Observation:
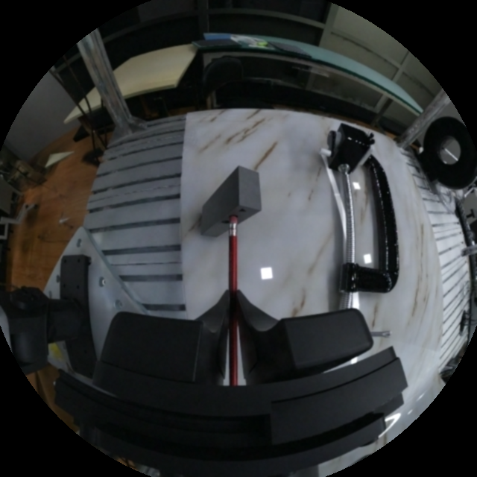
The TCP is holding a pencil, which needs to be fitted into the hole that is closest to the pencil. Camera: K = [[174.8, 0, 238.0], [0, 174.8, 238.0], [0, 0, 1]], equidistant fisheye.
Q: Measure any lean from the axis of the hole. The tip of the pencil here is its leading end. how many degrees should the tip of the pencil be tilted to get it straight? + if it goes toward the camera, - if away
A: +4°
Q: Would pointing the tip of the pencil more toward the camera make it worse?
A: No
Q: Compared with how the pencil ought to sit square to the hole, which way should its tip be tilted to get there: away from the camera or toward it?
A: Toward it
